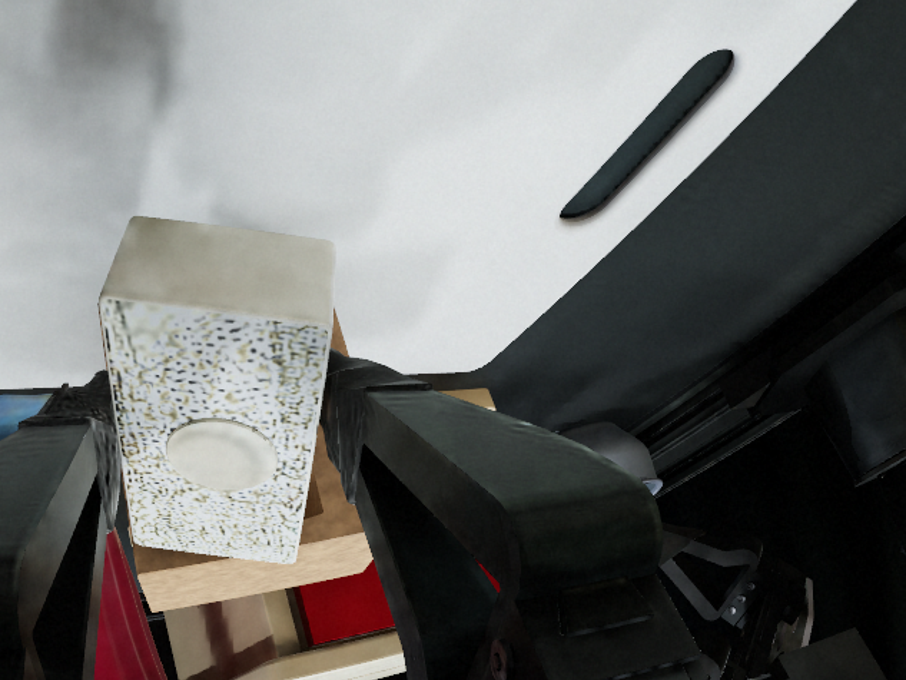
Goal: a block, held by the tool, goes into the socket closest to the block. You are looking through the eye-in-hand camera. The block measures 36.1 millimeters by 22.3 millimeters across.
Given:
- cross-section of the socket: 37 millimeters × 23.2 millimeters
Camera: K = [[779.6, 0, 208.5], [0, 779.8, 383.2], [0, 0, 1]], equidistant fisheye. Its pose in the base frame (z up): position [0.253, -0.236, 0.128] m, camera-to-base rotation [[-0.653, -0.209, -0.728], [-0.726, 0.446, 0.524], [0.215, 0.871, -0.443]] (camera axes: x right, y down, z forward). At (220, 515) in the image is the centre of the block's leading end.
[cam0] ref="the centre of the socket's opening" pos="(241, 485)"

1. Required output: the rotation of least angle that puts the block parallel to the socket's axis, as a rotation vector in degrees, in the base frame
[-10, -12, 3]
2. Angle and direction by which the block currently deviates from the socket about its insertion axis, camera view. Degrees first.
19° clockwise
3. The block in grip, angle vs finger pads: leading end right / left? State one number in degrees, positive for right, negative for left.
0
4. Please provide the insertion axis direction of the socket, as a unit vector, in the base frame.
[-0.74, 0.67, 0.00]
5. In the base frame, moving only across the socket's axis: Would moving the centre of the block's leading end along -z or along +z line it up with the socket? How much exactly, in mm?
-z, 10 mm
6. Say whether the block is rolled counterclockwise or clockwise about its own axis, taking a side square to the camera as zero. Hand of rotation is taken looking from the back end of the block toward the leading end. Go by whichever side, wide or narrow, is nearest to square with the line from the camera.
Clockwise
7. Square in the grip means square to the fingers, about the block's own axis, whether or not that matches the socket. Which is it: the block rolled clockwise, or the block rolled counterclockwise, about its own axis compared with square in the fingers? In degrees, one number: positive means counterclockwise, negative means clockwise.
-14
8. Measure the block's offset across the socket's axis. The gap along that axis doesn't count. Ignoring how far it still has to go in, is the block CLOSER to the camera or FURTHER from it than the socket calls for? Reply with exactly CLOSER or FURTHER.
CLOSER
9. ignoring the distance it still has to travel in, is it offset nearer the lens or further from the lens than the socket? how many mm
nearer the lens, 12 mm
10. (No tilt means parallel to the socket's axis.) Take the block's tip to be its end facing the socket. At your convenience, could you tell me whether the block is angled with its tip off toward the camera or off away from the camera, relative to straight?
Toward
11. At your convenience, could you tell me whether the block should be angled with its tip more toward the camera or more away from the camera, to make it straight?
Away
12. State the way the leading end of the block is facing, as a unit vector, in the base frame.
[-0.68, 0.68, 0.27]
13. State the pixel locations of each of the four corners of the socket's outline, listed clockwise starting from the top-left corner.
(159, 455), (303, 430), (324, 516), (174, 543)
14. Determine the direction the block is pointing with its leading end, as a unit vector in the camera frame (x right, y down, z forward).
[0.01, 0.68, 0.73]
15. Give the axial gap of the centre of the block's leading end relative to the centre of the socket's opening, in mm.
11 mm
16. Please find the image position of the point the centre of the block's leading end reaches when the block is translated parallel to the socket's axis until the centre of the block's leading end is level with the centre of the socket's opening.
(220, 529)
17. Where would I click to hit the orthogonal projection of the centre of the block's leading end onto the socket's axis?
(242, 469)
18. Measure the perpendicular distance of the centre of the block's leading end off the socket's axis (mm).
12 mm
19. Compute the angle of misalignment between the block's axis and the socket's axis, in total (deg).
16°
